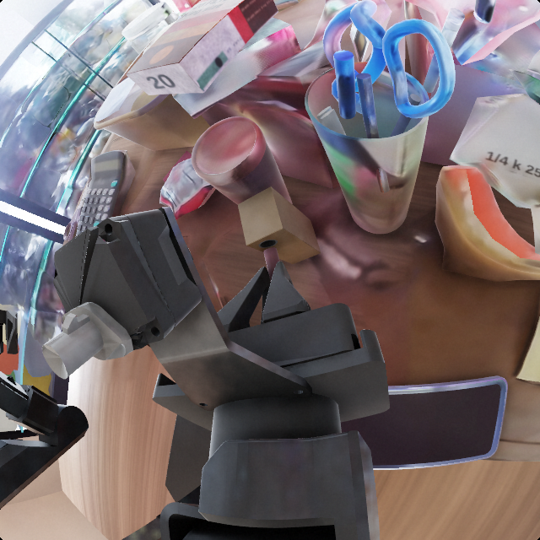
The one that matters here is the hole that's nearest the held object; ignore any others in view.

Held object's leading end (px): (270, 250)
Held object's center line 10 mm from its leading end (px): (273, 263)
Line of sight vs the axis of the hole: 67.1°
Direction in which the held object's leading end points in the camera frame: [-0.23, -0.93, 0.30]
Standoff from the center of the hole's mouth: 3.5 mm
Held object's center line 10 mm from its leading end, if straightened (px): (273, 263)
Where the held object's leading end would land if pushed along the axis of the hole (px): (268, 246)

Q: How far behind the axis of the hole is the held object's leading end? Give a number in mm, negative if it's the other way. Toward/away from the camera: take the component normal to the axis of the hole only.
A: 4.7

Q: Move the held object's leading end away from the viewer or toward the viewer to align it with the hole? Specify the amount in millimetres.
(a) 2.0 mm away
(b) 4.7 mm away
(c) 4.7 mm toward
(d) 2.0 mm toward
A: c
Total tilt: 0.0°
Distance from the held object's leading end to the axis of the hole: 4.7 mm
